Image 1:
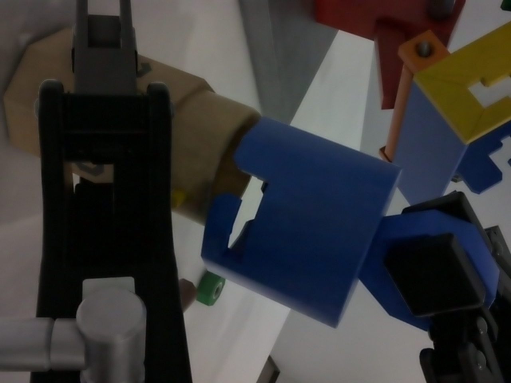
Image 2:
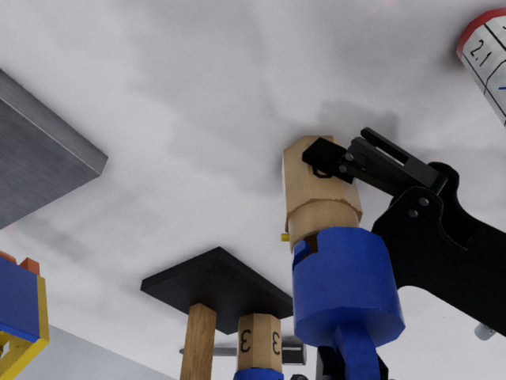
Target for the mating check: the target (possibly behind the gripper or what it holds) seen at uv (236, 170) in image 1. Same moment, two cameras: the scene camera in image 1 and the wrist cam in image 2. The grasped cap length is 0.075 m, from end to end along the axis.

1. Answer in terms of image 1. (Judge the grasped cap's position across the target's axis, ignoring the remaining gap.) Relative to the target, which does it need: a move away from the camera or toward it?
away
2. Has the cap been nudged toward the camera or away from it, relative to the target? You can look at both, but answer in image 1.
Toward it
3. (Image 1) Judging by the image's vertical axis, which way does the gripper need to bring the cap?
Up
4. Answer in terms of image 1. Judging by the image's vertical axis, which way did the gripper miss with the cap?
Down
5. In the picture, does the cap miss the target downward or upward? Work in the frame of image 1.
It misses downward in the picture.
